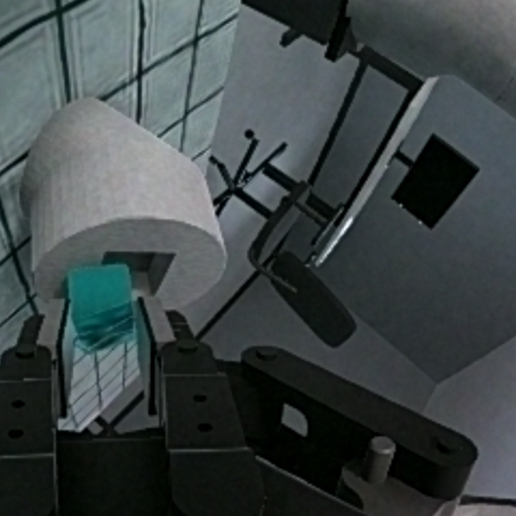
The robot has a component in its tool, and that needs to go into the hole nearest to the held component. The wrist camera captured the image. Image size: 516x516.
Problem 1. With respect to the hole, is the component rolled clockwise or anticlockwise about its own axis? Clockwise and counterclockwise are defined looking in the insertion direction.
Anticlockwise
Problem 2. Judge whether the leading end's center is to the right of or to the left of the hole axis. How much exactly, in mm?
Left, 10.3 mm
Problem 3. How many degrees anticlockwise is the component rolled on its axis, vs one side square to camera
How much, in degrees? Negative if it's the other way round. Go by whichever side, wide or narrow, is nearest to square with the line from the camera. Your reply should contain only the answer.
4
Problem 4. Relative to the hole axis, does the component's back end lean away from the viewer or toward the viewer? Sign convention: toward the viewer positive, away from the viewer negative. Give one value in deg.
1
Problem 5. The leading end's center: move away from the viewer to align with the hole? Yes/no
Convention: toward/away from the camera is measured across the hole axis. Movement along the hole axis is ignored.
No
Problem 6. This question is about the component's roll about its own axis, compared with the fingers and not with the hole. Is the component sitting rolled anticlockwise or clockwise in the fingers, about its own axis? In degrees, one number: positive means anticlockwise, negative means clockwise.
5
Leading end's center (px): (102, 287)
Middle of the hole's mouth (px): (130, 278)
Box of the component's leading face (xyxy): [68, 262, 131, 309]
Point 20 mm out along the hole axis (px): (138, 330)
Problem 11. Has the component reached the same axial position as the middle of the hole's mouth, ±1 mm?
Yes
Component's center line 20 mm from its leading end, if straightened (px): (107, 339)
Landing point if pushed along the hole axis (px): (102, 286)
